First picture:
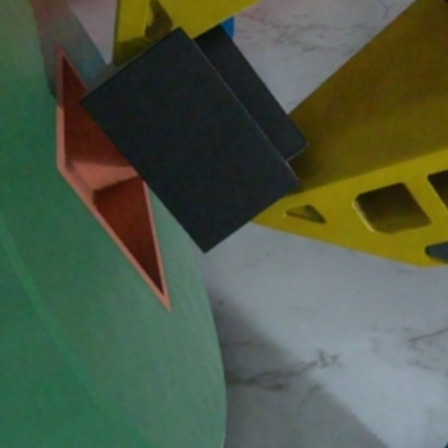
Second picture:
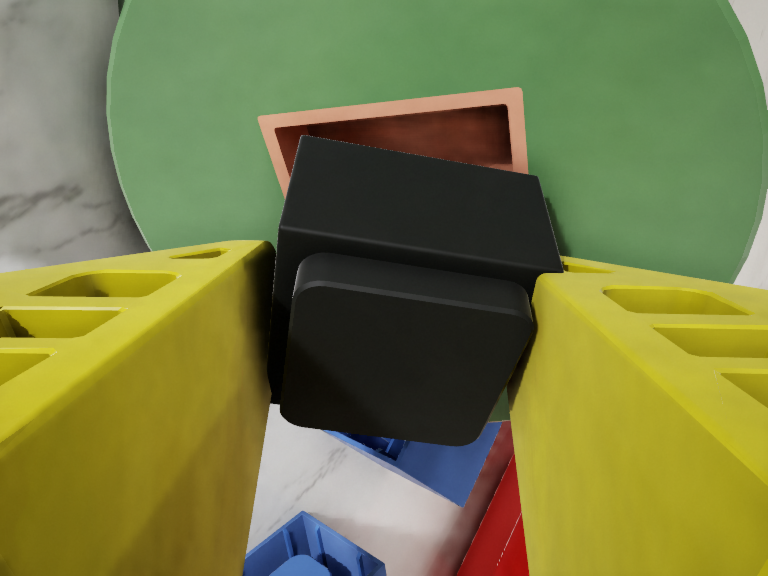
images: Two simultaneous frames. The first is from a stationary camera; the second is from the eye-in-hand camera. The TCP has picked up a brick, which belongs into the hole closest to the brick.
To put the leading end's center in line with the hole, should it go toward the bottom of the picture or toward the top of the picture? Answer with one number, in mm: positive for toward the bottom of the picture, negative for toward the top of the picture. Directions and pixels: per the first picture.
0
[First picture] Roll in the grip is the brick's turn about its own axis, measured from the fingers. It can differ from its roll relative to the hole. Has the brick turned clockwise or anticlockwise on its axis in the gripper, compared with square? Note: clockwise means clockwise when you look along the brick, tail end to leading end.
clockwise
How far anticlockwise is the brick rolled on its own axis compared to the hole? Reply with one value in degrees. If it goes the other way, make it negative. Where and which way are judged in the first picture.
-23
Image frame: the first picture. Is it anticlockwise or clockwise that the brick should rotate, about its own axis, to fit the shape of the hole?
anticlockwise
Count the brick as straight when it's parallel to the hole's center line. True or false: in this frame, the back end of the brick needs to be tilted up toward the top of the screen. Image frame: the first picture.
False
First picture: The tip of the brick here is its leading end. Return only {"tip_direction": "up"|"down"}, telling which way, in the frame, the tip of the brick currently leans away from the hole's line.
{"tip_direction": "down"}
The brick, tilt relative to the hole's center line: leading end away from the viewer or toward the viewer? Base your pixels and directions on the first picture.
away
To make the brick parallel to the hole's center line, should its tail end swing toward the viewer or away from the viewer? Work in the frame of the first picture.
away
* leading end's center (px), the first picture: (147, 151)
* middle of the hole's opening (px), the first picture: (111, 171)
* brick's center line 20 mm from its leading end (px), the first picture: (236, 85)
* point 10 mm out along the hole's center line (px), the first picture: (161, 147)
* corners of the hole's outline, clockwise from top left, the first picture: (62, 54), (141, 172), (164, 297), (64, 168)
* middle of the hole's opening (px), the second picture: (405, 219)
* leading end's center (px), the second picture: (398, 247)
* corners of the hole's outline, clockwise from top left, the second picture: (273, 127), (507, 103), (524, 301), (331, 303)
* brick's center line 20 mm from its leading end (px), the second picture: (396, 351)
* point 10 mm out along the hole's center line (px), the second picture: (392, 257)
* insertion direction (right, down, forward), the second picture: [0.22, -0.63, 0.75]
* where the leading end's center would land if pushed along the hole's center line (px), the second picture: (408, 219)
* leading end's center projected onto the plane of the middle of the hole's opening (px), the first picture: (110, 169)
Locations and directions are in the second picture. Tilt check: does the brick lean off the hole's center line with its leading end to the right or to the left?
left
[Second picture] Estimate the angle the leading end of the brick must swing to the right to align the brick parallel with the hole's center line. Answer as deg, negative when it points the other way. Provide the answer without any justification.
11
